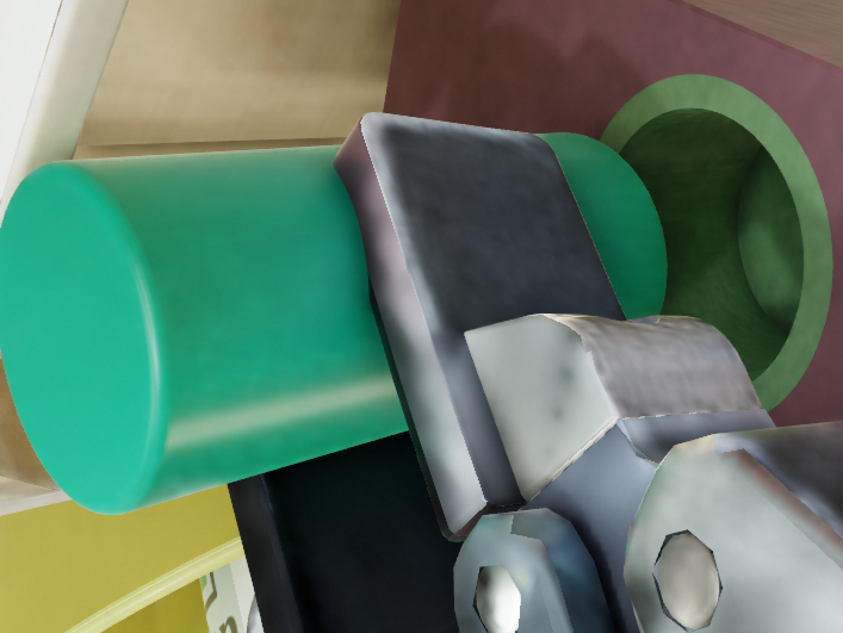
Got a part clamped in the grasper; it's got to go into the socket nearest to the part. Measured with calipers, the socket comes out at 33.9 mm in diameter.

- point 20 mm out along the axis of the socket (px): [561, 270]
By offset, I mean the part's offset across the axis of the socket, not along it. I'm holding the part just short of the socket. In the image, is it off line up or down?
up
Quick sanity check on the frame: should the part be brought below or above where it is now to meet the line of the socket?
Below
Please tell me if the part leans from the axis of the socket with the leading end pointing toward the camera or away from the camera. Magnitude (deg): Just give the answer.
6 deg away
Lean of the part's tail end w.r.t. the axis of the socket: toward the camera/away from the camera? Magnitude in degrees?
6 deg toward
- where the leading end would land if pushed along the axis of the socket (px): [635, 245]
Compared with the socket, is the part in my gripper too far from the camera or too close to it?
It's too far from the camera.
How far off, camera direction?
9.4 mm too far from the camera.
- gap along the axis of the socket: 9.7 mm
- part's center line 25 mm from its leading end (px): [411, 286]
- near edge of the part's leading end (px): [670, 239]
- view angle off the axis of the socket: 44 deg
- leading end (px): [576, 253]
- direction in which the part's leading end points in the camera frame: [0.66, -0.12, 0.74]
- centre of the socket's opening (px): [691, 252]
